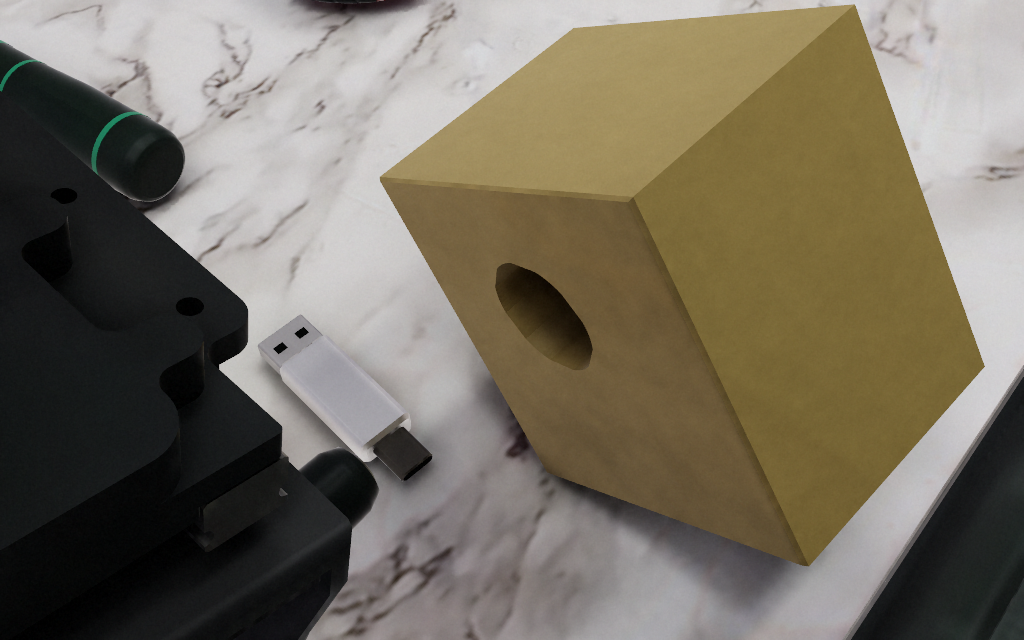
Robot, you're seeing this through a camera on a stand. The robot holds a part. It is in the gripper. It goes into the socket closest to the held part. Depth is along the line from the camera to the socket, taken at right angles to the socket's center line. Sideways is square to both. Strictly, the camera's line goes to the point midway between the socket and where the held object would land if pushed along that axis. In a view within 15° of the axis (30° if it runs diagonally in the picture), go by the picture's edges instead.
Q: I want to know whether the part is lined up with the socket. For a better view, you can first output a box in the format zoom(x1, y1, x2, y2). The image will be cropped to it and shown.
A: zoom(290, 190, 660, 560)
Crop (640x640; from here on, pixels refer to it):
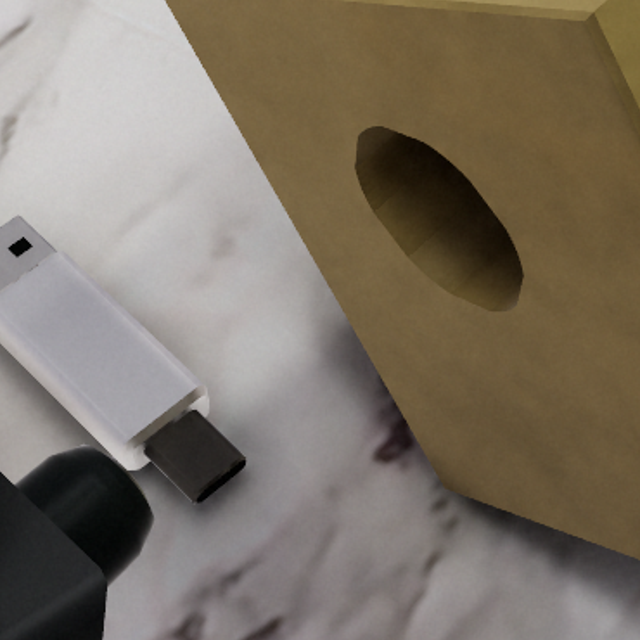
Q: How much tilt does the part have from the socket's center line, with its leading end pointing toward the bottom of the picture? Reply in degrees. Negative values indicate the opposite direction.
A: -1
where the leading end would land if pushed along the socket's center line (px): (438, 201)
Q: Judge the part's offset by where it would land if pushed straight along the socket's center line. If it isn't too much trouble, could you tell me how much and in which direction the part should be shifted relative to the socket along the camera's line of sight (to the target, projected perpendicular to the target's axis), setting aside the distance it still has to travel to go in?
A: 3.1 mm away from the camera
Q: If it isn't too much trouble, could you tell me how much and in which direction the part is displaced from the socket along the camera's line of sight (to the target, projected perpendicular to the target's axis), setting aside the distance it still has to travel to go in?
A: 3.1 mm toward the camera
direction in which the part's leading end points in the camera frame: [0.69, -0.62, 0.39]
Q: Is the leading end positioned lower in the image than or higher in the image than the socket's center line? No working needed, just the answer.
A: higher
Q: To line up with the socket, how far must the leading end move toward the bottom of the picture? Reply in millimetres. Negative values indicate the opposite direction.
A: 1.3
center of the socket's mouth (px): (437, 220)
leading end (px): (125, 478)
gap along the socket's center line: 41.2 mm
